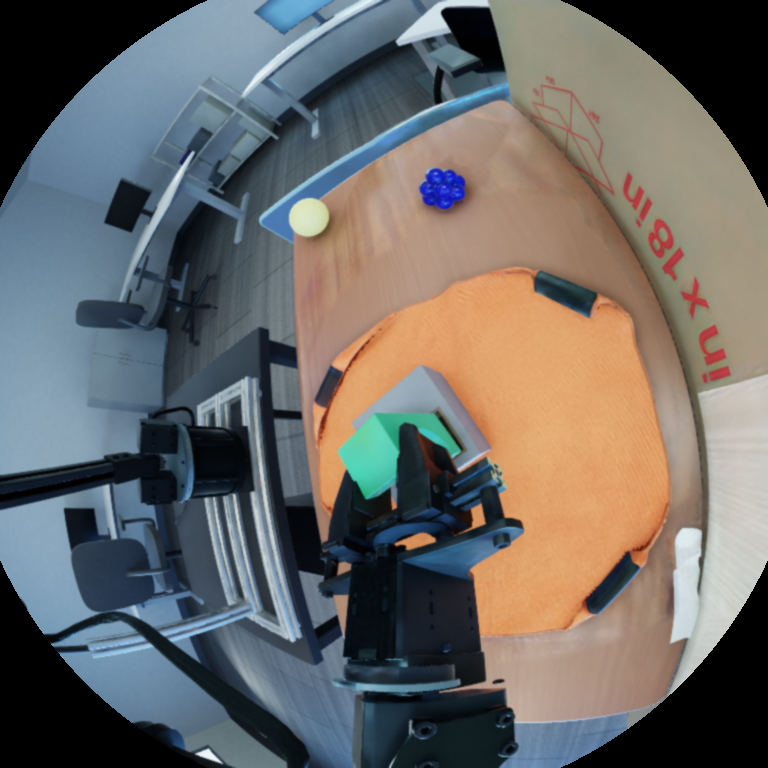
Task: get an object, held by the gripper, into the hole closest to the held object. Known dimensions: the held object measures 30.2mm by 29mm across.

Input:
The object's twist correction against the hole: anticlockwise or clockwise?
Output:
The twist correction is clockwise.

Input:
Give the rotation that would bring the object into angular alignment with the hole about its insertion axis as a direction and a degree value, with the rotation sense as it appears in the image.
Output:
clockwise 4 deg

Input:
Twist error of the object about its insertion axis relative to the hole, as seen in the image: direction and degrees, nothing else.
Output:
counterclockwise 4°

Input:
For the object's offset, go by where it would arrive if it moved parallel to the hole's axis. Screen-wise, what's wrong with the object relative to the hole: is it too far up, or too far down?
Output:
It's too far down on the screen.

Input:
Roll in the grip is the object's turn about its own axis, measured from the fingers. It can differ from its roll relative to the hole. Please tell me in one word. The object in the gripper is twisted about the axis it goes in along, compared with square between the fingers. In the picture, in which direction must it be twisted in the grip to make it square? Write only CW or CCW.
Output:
CW

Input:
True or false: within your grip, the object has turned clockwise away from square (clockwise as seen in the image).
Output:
False

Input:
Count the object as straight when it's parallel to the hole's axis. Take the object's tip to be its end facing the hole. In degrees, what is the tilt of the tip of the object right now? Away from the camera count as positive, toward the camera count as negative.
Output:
-5°

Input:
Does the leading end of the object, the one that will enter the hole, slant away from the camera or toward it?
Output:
toward
